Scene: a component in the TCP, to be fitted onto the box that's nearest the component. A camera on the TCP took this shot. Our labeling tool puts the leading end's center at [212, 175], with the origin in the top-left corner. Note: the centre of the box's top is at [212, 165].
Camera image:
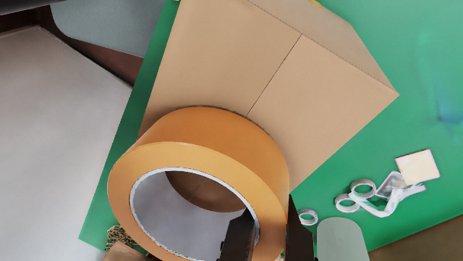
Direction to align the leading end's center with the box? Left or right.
Left
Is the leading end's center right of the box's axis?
Yes
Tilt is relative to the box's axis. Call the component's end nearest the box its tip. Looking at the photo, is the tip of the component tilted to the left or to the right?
To the right.
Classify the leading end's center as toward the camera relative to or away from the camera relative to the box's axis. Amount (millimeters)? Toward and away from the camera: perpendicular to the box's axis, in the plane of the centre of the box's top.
1 mm away
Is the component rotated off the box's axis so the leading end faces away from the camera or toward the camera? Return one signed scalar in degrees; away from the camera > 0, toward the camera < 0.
5
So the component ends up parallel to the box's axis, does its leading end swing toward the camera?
Yes
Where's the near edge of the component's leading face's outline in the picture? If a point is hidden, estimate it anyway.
[236, 113]
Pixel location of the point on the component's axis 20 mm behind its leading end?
[203, 194]
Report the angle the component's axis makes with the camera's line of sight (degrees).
44
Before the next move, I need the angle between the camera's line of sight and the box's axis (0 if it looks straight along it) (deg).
47
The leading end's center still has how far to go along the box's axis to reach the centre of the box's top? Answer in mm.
8 mm
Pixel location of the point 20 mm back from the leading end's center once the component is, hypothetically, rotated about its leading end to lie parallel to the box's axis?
[203, 196]
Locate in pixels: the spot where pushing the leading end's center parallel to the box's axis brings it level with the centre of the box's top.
[215, 167]
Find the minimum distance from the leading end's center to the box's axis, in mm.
2
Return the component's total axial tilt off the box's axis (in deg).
5
